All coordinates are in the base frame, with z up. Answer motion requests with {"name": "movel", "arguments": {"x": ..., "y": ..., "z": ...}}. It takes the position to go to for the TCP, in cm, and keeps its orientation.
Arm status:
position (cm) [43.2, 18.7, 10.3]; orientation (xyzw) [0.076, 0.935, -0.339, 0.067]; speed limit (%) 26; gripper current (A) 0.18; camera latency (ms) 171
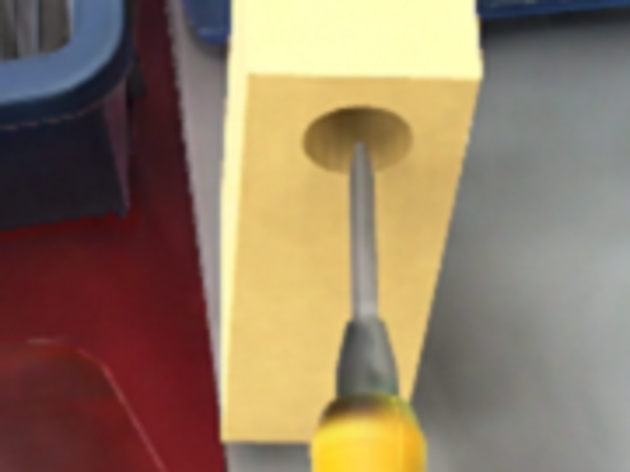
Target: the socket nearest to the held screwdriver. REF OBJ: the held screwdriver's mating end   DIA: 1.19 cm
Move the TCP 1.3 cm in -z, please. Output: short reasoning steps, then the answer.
Now at [43.2, 18.7, 10.3]
Move by [0.0, 0.0, -1.3]
x: 43.2 + 0.0 = 43.2
y: 18.7 + 0.0 = 18.7
z: 10.3 - 1.3 = 9.0
=> {"name": "movel", "arguments": {"x": 43.2, "y": 18.7, "z": 9.0}}
